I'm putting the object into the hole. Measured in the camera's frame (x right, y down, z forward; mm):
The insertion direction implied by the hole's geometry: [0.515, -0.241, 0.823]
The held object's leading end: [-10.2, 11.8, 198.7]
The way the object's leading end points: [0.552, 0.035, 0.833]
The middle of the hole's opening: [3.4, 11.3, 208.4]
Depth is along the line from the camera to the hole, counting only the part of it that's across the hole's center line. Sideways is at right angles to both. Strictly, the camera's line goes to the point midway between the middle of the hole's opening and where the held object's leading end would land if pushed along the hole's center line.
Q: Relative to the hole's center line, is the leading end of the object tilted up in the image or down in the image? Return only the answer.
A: down
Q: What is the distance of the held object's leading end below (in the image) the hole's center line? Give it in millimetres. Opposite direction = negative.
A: -5.7
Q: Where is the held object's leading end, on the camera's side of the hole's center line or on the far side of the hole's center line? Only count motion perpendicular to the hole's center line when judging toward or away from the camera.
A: far side
